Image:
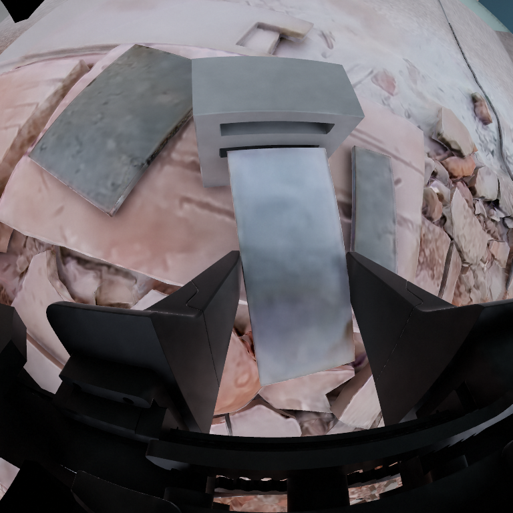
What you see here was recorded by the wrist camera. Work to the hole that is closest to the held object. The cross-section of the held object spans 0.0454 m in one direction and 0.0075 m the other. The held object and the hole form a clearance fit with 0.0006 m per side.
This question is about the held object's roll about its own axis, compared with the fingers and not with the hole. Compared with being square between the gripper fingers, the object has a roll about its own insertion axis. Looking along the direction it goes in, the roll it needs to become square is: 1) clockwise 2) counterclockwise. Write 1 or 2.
2
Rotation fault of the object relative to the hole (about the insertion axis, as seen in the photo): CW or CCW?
CCW
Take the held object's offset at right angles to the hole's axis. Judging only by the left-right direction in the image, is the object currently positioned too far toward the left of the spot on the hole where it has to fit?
No
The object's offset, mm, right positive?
2.8 mm
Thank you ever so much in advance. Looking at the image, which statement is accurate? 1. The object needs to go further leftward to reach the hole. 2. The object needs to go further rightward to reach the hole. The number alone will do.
1
